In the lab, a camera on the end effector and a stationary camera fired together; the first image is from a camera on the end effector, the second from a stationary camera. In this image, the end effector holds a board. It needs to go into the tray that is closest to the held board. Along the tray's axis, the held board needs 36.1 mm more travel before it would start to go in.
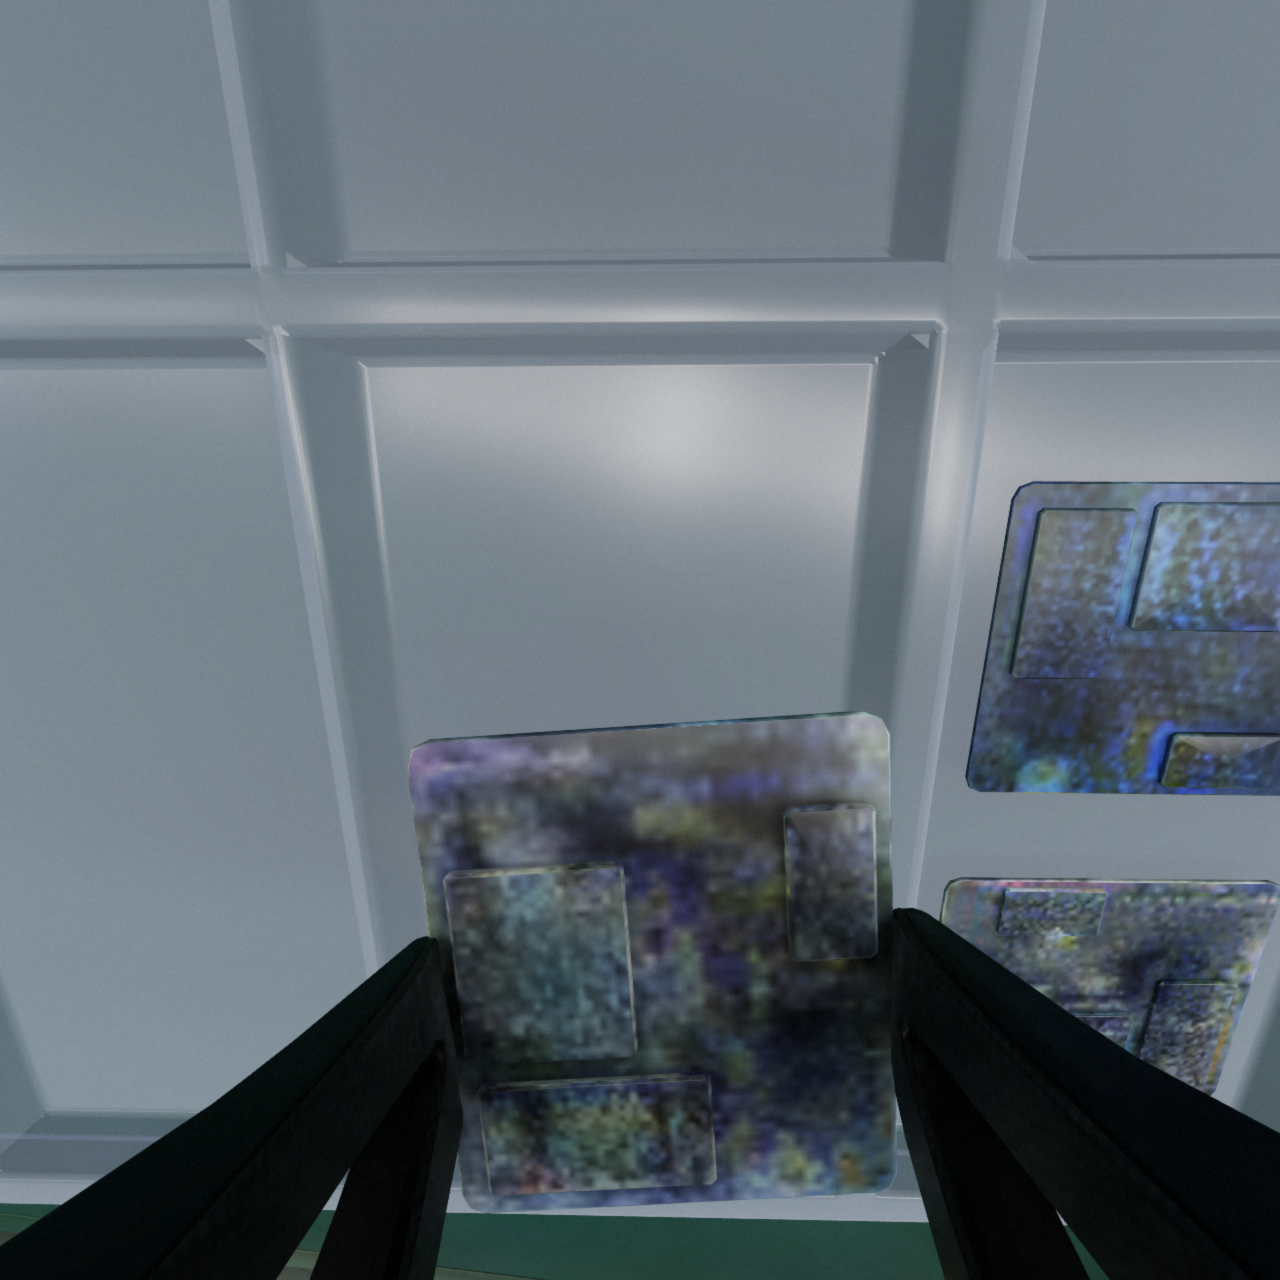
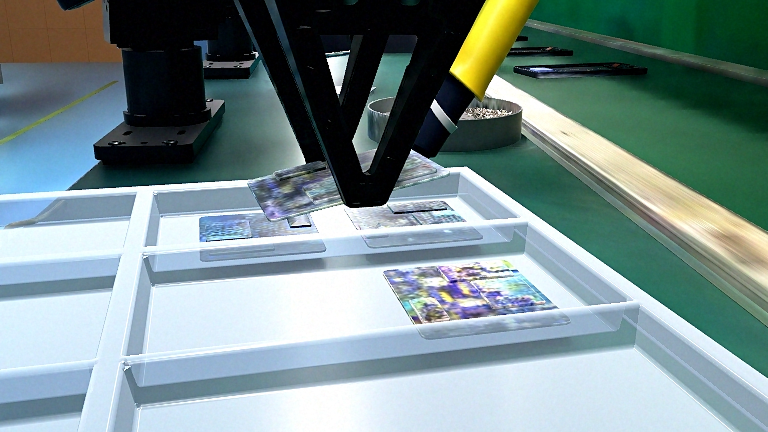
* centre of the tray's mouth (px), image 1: x=619, y=855
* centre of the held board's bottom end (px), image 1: x=663, y=974
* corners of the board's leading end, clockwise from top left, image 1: x=405, y=740, x=887, y=708, x=895, y=1185, x=465, y=1208
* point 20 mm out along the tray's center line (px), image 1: x=612, y=935
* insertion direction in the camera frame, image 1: [0.02, -0.33, 0.94]
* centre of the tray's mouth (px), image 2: x=368, y=274
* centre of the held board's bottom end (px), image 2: x=343, y=179
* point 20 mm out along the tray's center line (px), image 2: x=368, y=224
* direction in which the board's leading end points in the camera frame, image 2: [0.17, 0.93, 0.33]
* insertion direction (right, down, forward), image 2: [0.00, 0.95, 0.31]
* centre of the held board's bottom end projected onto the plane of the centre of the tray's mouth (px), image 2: x=344, y=269
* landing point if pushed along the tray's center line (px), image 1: x=661, y=816
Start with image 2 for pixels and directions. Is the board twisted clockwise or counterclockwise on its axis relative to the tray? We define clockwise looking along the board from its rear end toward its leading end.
counterclockwise
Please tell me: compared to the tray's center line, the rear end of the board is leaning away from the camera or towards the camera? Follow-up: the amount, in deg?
1 degree towards
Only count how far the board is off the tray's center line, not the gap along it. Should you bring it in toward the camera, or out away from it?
In toward the camera
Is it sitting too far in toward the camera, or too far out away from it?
Too far out away from it
